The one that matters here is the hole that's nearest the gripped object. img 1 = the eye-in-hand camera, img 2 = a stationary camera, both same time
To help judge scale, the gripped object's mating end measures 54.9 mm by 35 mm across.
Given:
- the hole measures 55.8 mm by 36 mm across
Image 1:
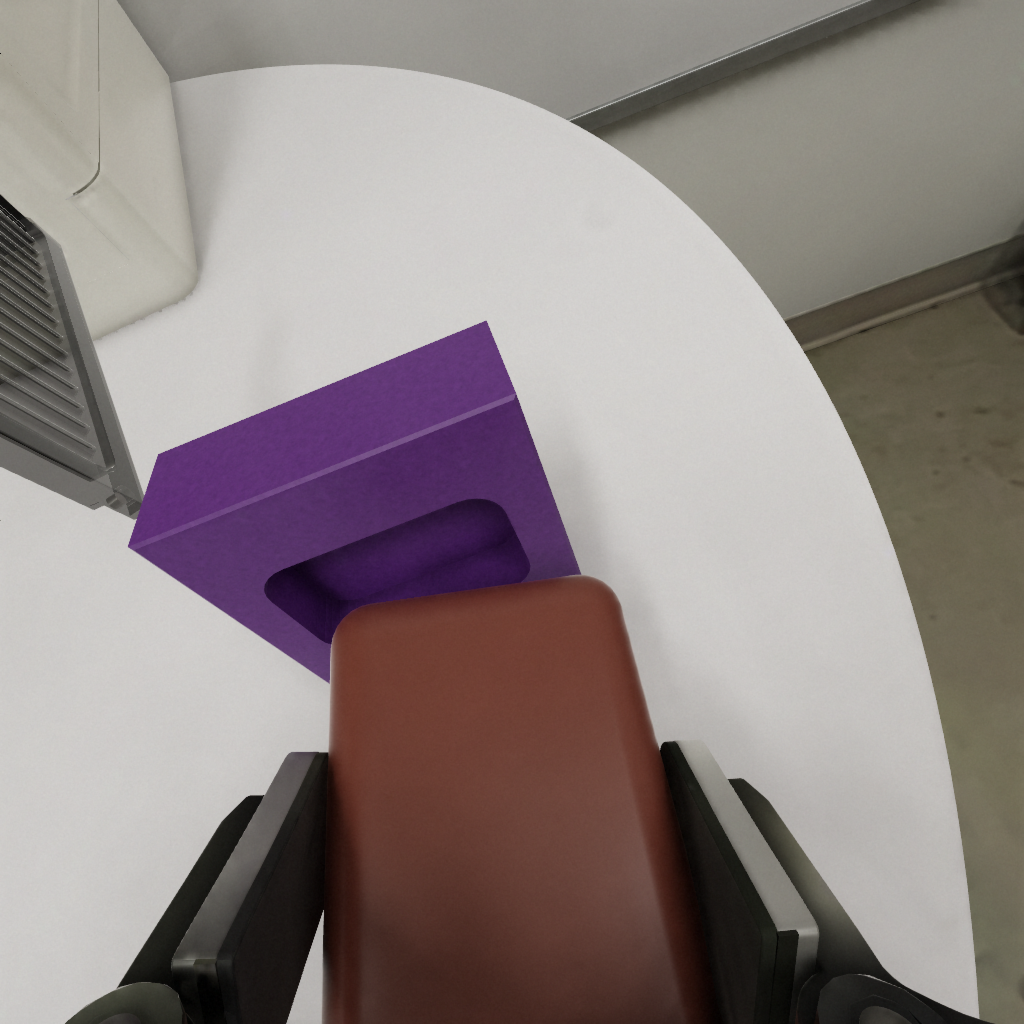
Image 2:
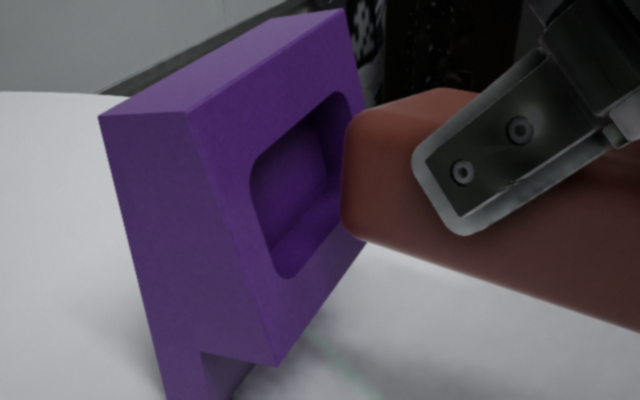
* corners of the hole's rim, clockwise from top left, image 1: (247, 583), (494, 488), (537, 578), (337, 652)
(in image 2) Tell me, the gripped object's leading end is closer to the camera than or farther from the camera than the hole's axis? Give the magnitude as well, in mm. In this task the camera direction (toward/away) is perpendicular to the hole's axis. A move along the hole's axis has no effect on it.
farther, 13.3 mm
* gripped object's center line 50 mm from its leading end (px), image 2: (561, 197)
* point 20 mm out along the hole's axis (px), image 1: (415, 657)
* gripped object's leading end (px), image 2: (382, 153)
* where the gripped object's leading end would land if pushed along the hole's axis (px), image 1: (466, 556)
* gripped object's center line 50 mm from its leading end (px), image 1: (512, 895)
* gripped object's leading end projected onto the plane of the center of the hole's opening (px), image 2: (338, 153)
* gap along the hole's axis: 14.5 mm
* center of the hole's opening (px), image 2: (315, 179)
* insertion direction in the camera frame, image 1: [-0.23, -0.71, 0.66]
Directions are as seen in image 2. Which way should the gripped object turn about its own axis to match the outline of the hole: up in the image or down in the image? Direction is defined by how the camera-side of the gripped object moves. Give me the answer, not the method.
down
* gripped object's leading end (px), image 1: (478, 608)
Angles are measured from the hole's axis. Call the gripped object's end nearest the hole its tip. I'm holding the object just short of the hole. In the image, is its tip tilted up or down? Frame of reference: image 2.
Up
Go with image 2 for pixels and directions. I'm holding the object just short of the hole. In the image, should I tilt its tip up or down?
Down
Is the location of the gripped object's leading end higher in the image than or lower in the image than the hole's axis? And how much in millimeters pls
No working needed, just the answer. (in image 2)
higher, 7.7 mm
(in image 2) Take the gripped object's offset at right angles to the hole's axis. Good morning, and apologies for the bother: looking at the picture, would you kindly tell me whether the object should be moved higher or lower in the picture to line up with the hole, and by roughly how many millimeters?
Lower, by 7.7 mm
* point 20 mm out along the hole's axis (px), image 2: (379, 181)
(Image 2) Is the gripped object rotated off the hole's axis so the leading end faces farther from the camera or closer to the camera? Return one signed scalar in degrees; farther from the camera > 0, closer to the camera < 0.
2
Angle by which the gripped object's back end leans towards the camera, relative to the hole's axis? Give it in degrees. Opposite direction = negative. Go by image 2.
2
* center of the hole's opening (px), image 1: (405, 580)
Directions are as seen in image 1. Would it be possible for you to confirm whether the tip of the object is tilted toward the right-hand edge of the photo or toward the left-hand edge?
It is tilted toward the right-hand edge.
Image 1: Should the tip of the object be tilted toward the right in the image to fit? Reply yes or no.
no
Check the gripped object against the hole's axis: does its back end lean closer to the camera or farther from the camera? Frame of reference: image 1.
farther
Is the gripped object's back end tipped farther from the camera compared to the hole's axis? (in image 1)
yes
